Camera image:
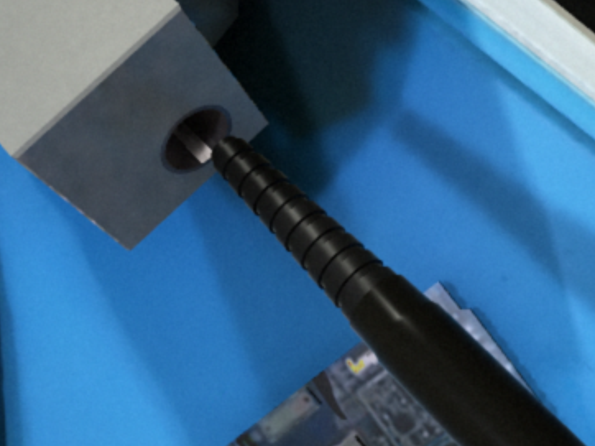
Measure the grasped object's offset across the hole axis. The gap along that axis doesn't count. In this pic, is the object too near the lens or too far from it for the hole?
Too far

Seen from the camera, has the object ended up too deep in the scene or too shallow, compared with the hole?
Too deep

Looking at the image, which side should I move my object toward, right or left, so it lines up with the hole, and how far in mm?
Left, 2.0 mm

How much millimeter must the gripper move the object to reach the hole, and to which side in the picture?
2.0 mm to the left

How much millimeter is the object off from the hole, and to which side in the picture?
2.0 mm to the right

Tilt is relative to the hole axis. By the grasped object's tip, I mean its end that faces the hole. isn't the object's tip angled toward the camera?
yes

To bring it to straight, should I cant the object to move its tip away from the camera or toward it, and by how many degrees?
Tip away from the camera, 4°
